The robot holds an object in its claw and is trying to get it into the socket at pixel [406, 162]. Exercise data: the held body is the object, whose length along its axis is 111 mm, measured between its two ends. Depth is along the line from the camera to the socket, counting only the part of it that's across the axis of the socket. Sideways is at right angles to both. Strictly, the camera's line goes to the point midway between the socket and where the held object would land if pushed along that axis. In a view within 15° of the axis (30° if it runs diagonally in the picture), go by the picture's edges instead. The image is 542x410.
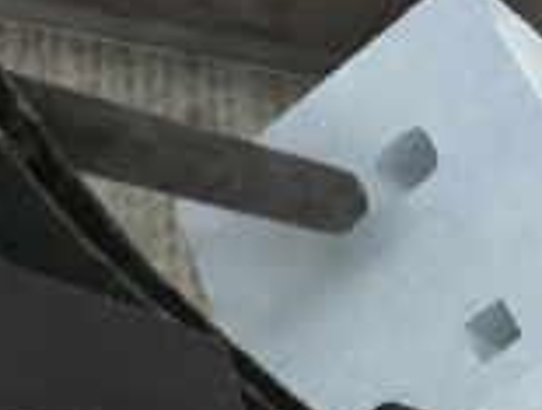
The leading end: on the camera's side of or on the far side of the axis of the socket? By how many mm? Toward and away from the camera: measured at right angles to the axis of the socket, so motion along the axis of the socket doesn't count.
Camera's side, 5.3 mm
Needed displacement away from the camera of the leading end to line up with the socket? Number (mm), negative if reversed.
5.3
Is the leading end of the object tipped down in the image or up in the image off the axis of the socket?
Up
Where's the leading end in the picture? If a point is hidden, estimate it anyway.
(348, 205)
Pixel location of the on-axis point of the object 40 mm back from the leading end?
(96, 137)
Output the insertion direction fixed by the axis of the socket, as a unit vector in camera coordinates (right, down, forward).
[0.68, 0.39, 0.63]
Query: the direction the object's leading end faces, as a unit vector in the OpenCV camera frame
[0.76, 0.19, 0.62]
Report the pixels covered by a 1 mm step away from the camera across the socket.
5.8
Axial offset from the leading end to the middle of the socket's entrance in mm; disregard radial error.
10.0 mm
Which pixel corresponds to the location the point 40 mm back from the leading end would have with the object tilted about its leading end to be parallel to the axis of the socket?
(129, 63)
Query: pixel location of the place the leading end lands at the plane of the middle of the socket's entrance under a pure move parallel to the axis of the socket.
(393, 235)
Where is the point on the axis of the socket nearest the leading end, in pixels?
(361, 130)
